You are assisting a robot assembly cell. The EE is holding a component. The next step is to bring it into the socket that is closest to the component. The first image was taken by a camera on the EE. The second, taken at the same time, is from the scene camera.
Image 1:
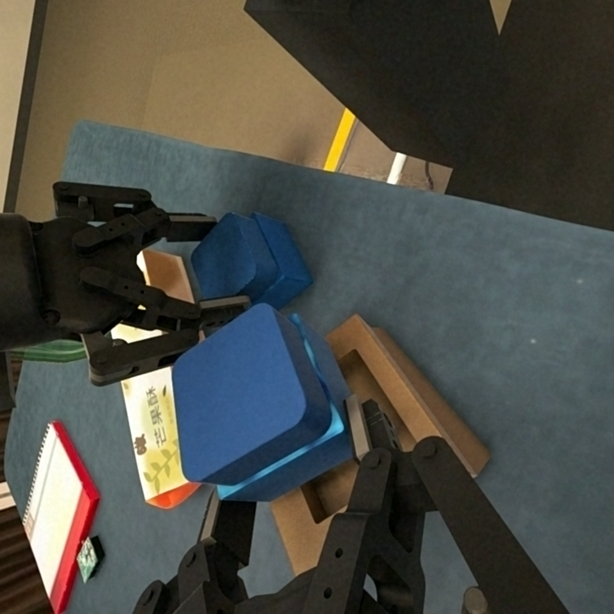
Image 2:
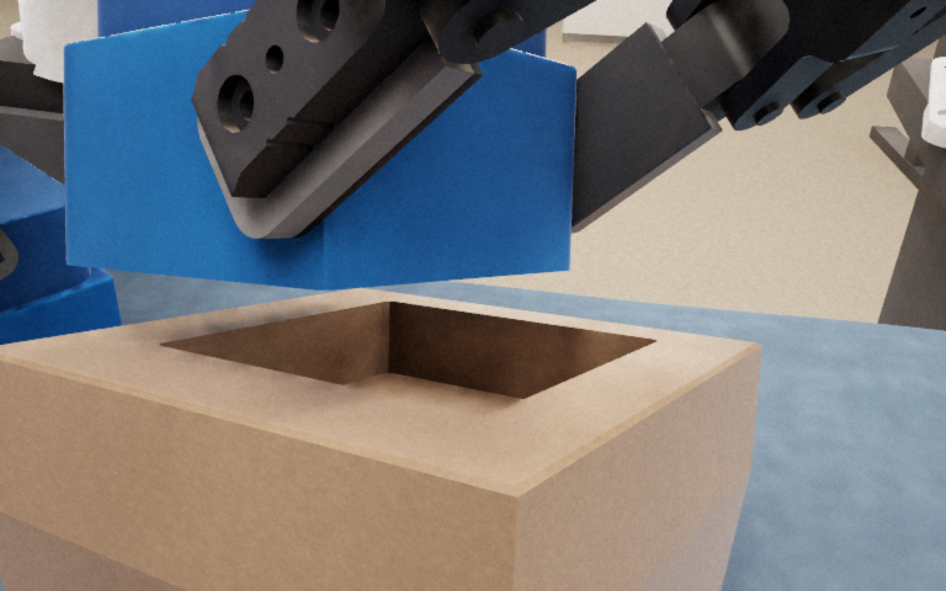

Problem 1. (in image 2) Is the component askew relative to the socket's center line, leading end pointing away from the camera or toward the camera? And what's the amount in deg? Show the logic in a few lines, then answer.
If it were straight, the component would be seen about 83° from end-on
It's seen about 86° from end-on
Its back end leans 86 - 83 = 3° away from the camera, so its leading end points toward the camera
Answer: toward, 3°

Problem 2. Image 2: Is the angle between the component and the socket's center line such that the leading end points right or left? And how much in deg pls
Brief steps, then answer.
Leading end at (328, 267)
10 mm back along its center line: (328, 211)
If it were straight, that would be at (329, 211)
The difference has a component of 0.7 px left
At about 5.74 px/mm, that's 0.7 / 5.74 = 0.1 mm
Its back end leans asin(0.1 / 10) = 1° that way, so its leading end points right
Answer: right, 1°

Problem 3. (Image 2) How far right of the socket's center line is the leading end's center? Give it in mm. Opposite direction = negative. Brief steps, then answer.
Leading end at (328, 267), socket at (423, 342)
Gap along the axis ≈ 13.3 mm
Pushed straight in, it lands at (327, 340)
Its miss has a component of 96.6 px left
Scale that way ≈ 5.55 px/mm
Offset = 96.6 / 5.55 = 17.4 mm
Answer: -17.4

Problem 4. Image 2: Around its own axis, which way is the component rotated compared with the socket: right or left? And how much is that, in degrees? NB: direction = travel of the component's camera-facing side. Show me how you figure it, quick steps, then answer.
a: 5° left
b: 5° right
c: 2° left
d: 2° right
Across its leading end, its midline runs from (173, 276) to (440, 261)
Matched to the socket, that would run from (185, 277) to (429, 261)
So it's rolled about 5° left
Answer: a

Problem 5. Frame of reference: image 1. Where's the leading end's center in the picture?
(299, 415)

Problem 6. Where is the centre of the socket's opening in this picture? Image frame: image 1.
(336, 430)

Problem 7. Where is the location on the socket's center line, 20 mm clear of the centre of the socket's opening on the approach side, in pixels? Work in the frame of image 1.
(320, 425)

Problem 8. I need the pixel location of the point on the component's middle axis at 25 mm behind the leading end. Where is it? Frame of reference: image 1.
(274, 404)

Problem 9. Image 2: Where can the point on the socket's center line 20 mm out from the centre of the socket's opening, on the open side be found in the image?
(427, 232)

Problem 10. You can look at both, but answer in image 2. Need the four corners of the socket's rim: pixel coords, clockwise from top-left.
(153, 344), (389, 300), (660, 340), (485, 415)

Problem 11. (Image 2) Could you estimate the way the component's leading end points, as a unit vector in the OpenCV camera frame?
[-0.02, 1.00, 0.10]

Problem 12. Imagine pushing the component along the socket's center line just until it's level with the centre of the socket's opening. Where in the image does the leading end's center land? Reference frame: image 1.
(310, 419)

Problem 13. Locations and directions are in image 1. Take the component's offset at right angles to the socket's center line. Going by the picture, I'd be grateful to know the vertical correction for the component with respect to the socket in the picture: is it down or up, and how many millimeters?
Down, 1.5 mm

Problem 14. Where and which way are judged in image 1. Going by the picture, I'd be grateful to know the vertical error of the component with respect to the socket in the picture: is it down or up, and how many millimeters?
Up, 1.5 mm
